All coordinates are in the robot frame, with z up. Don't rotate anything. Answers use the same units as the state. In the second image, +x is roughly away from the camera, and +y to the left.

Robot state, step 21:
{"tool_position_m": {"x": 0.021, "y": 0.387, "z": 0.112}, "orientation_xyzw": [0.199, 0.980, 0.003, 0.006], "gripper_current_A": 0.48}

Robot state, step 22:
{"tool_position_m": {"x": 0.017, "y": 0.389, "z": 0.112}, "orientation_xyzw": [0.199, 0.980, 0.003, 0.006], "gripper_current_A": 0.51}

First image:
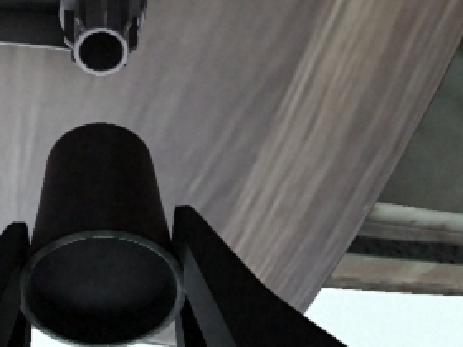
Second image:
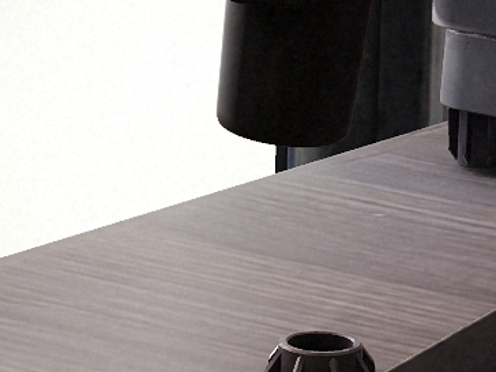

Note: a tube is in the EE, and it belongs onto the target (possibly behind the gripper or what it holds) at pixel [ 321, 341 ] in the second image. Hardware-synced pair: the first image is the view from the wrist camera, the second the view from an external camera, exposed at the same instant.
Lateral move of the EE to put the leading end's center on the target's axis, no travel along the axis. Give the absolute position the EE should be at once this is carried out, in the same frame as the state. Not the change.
{"x": 0.013, "y": 0.382, "z": 0.112}
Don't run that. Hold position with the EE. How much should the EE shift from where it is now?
{"x": 0.000, "y": 0.000, "z": 0.000}
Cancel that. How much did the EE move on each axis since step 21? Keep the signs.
{"x": -0.004, "y": 0.002, "z": 0.000}
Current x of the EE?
0.017
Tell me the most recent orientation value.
[0.199, 0.980, 0.003, 0.006]
